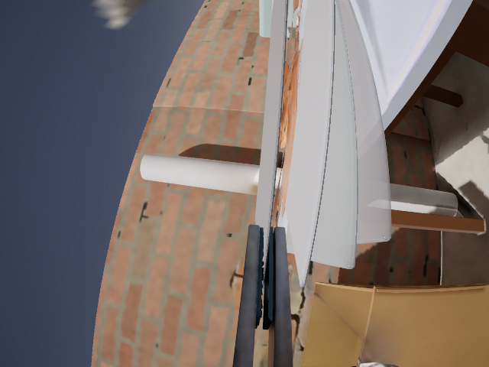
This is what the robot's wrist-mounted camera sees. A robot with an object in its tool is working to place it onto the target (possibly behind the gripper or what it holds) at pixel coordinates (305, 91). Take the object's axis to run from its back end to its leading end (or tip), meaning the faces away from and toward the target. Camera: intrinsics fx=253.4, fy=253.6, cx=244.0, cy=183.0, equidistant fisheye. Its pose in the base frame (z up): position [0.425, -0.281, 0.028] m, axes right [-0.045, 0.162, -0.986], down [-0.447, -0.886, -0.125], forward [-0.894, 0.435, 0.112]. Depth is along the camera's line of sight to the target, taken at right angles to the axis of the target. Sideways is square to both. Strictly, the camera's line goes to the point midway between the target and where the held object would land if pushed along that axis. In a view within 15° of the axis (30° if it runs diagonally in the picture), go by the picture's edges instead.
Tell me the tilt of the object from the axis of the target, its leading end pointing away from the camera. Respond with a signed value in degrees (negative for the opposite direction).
6
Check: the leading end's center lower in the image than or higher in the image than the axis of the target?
lower
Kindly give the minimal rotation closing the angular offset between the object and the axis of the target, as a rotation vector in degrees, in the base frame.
[-4, -4, 0]
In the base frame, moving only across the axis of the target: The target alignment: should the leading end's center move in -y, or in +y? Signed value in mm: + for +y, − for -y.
3
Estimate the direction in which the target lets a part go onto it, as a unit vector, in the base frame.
[0.00, 0.00, -1.00]
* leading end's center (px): (272,91)
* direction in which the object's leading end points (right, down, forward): [1.00, 0.09, -0.01]
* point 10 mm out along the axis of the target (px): (293,90)
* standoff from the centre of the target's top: 26 mm
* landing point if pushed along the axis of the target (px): (305,95)
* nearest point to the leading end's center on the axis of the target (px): (273,88)
